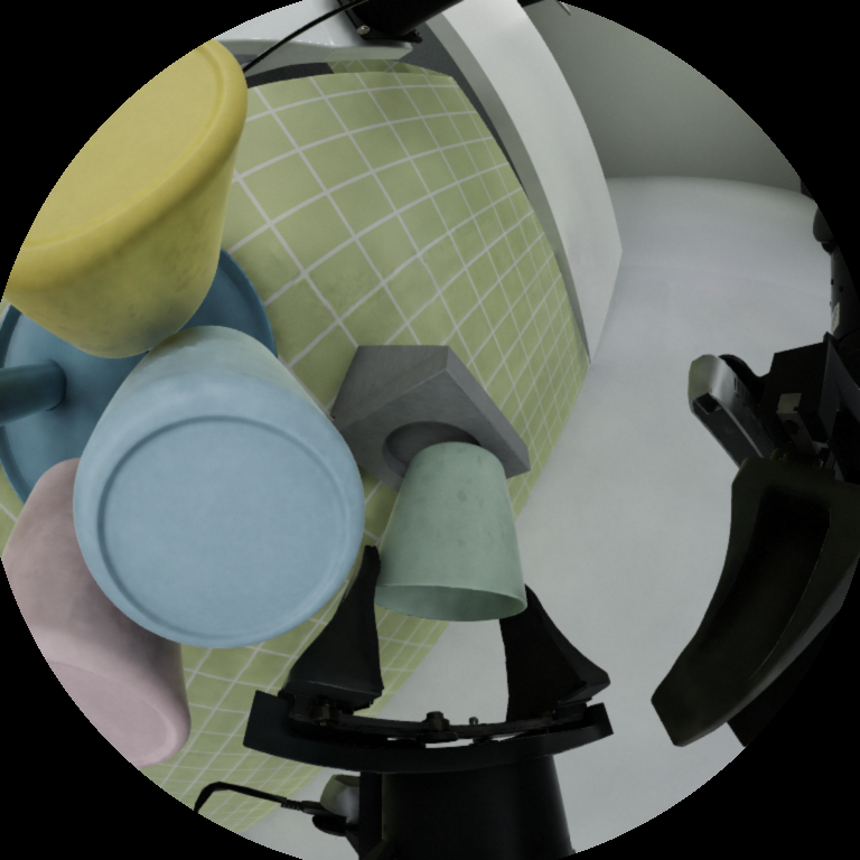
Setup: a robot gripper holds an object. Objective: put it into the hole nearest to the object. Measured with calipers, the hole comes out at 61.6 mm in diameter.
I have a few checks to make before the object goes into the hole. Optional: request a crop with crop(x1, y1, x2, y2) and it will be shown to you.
crop(310, 360, 640, 690)
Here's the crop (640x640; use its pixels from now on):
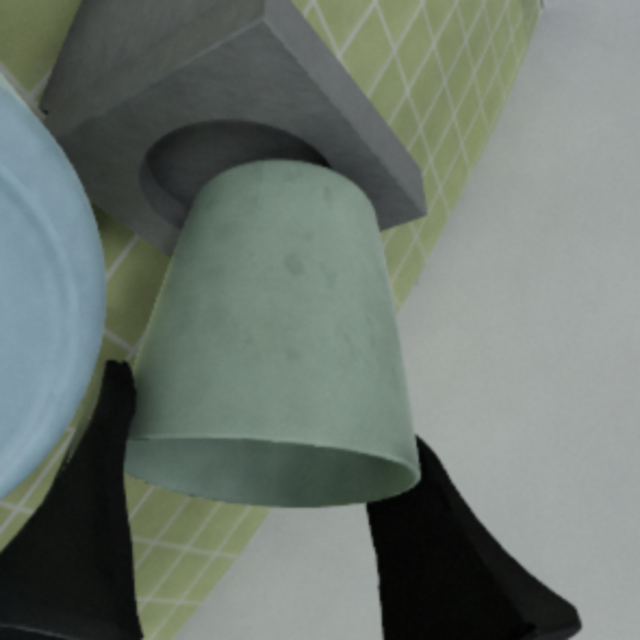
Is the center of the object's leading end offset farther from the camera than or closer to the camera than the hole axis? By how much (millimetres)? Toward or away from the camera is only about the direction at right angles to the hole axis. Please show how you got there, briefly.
Leading end at [283, 215], hole at [237, 191]
Gap along the axis ≈ 3.6 mm
Pushed straight in, it lands at [283, 205]
Its miss has a component of 10.7 px farther from the camera
Scale that way ≈ 1.96 px/mm
Offset = 10.7 / 1.96 = 5.5 mm
=> farther, 5.5 mm
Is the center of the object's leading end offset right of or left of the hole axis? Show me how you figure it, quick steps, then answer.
Leading end at [283, 215], hole at [237, 191]
Gap along the axis ≈ 3.6 mm
Pushed straight in, it lands at [283, 205]
Its miss has a component of 47.7 px right
Scale that way ≈ 3.2 px/mm
Offset = 47.7 / 3.2 = 14.9 mm
=> right
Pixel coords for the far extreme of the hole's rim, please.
[235, 245]
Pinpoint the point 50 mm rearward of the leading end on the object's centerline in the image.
[272, 362]
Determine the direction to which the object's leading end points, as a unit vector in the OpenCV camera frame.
[0.11, -0.71, 0.70]
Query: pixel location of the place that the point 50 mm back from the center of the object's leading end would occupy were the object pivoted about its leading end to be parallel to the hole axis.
[273, 364]
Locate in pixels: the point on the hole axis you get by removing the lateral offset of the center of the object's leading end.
[236, 200]
